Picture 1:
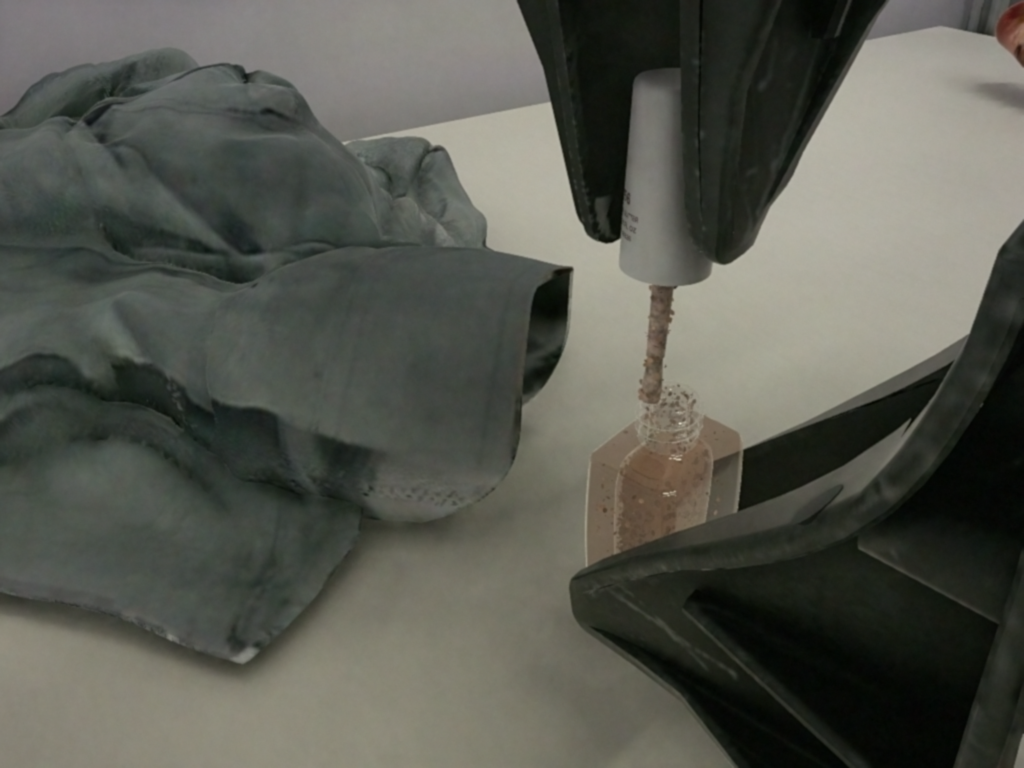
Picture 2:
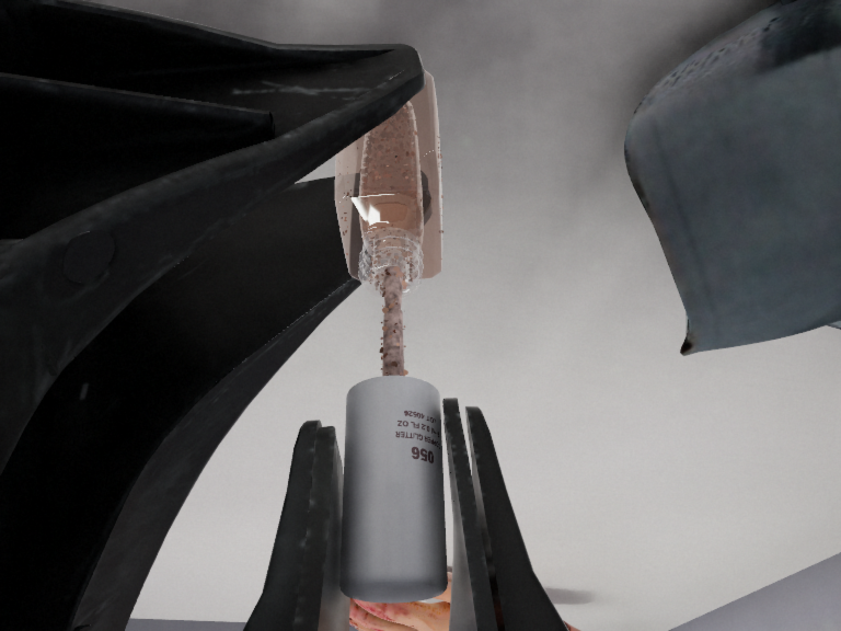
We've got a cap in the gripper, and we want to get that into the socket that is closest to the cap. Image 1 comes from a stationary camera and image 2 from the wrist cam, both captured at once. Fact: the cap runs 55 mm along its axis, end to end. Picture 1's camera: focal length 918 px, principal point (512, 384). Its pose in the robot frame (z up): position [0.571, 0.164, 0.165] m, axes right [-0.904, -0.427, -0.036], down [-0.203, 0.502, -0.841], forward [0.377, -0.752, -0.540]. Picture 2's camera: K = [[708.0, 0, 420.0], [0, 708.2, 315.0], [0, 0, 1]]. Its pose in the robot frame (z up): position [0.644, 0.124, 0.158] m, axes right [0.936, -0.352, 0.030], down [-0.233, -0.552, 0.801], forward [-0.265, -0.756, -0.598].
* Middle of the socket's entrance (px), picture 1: (670, 396)
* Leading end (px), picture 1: (648, 402)
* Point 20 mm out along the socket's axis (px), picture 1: (677, 294)
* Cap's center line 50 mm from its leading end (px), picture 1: (680, 108)
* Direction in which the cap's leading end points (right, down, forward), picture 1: [-0.02, 0.86, 0.51]
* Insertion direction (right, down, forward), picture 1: [0.04, 0.84, 0.54]
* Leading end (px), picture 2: (393, 268)
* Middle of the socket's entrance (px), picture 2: (390, 283)
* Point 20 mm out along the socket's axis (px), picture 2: (391, 376)
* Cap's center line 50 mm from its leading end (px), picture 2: (394, 559)
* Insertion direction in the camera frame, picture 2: [-0.03, -0.80, 0.60]
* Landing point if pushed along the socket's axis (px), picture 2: (393, 263)
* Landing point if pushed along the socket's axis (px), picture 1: (648, 407)
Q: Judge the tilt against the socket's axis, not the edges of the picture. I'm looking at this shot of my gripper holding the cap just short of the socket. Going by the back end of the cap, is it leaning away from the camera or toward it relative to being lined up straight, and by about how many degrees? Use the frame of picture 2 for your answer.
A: Away from the camera, 3.8°
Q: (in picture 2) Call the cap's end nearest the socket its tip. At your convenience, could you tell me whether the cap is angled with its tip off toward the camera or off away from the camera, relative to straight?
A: Toward
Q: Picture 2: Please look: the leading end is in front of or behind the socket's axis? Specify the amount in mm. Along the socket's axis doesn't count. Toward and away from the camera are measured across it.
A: In front, 5.4 mm
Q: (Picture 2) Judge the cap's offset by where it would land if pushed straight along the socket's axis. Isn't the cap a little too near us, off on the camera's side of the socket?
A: Yes
